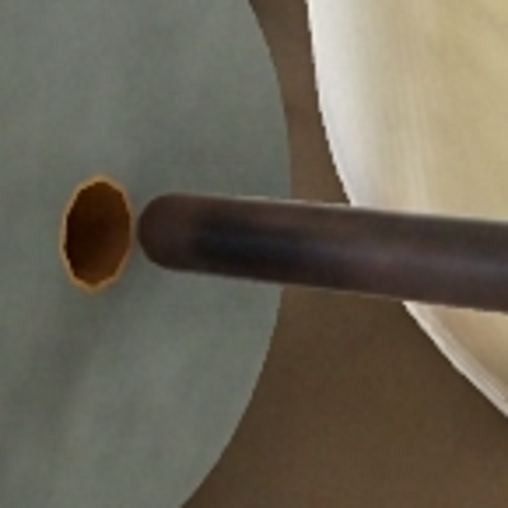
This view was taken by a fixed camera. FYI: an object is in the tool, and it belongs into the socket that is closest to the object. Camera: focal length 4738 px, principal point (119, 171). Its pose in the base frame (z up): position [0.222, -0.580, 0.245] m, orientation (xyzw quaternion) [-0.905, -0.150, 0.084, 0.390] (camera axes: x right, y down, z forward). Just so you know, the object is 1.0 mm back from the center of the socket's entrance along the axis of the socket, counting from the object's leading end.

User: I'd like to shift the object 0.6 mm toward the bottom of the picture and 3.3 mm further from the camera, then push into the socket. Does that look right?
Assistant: Not yet. That move goes the wrong way. Move the object 0.6 mm toward the bottom of the picture and 3.3 mm nearer to the camera. Then guide it straight in.

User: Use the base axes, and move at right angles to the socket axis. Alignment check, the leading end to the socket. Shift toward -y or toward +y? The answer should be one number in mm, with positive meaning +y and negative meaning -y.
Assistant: -2.7

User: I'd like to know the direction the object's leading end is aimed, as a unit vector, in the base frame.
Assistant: [-0.92, 0.20, -0.35]

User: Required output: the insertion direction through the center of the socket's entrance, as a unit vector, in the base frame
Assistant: [-0.93, 0.20, -0.32]

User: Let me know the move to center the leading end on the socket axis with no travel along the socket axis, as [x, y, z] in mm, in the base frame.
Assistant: [-1.1, -2.7, 1.6]
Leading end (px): (144, 228)
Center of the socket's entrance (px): (97, 233)
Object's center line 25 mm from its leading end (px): (482, 260)
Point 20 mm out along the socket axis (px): (368, 264)
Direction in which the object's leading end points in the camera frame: [-0.78, -0.07, 0.62]
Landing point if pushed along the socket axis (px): (130, 226)
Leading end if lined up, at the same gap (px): (110, 235)
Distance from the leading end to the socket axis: 3.3 mm
